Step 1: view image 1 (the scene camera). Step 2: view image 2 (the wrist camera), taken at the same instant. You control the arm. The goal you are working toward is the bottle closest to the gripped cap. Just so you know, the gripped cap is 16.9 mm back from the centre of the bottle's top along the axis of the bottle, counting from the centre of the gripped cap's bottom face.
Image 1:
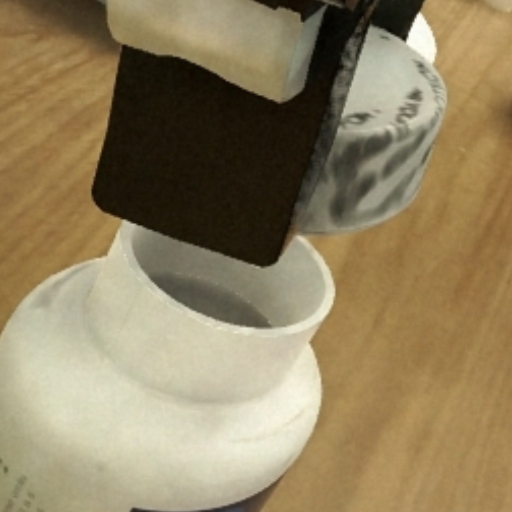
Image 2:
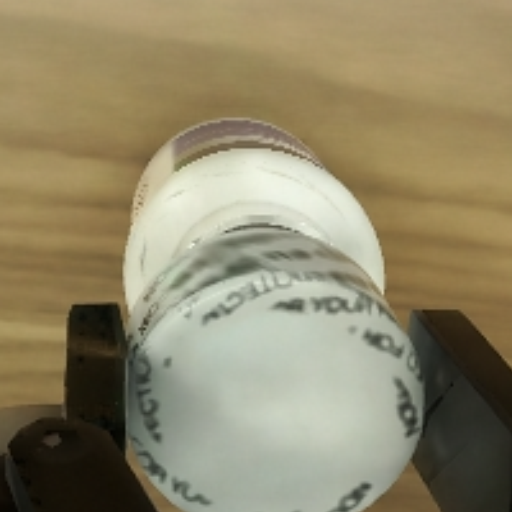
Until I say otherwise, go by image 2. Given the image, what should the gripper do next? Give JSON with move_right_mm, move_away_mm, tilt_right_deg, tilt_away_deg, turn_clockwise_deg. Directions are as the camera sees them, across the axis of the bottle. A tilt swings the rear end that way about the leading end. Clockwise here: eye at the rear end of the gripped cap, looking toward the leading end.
{"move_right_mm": 2.4, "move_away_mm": -0.4, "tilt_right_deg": -1, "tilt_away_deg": -13, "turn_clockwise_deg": 0}
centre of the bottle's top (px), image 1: (234, 259)
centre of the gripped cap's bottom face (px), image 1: (282, 159)
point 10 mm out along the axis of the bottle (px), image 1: (263, 206)
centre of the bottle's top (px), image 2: (262, 310)
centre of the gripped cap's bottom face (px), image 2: (257, 347)
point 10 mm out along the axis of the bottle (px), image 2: (268, 328)
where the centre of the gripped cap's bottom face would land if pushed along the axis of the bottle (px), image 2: (249, 316)
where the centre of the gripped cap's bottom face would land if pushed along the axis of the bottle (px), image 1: (233, 249)

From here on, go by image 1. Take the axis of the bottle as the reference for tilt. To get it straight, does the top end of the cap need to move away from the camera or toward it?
Away

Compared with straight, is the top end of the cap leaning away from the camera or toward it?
Toward
